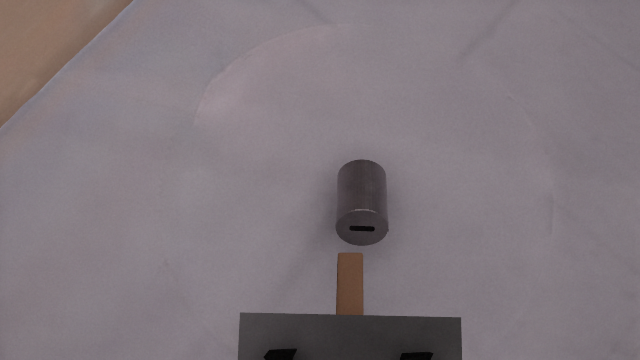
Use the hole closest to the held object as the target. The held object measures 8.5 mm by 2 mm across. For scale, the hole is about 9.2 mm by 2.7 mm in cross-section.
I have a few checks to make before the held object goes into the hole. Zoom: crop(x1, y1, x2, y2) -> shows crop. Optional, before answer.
crop(250, 150, 440, 340)
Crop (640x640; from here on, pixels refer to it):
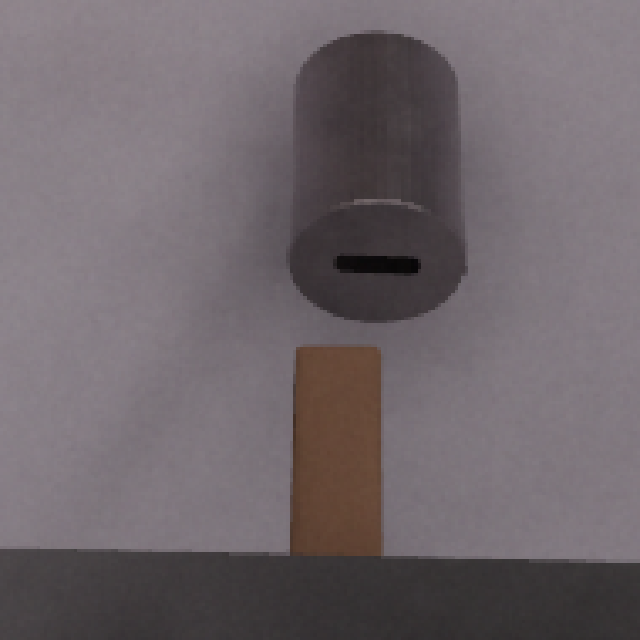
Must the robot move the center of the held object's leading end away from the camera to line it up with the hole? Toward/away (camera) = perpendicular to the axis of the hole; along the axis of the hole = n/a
yes
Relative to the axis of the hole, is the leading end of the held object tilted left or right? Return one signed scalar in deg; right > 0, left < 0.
0
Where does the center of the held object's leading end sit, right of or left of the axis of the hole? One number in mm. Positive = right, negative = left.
-4.0
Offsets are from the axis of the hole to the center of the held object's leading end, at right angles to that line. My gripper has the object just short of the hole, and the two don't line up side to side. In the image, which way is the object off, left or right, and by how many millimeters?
Left, 4.0 mm
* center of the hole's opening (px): [377, 264]
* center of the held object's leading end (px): [338, 348]
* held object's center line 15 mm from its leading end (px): [336, 472]
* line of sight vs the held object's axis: 50°
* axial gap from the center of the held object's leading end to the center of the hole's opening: 16.4 mm
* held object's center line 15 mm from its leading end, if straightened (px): [336, 471]
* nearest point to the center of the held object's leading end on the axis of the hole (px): [377, 385]
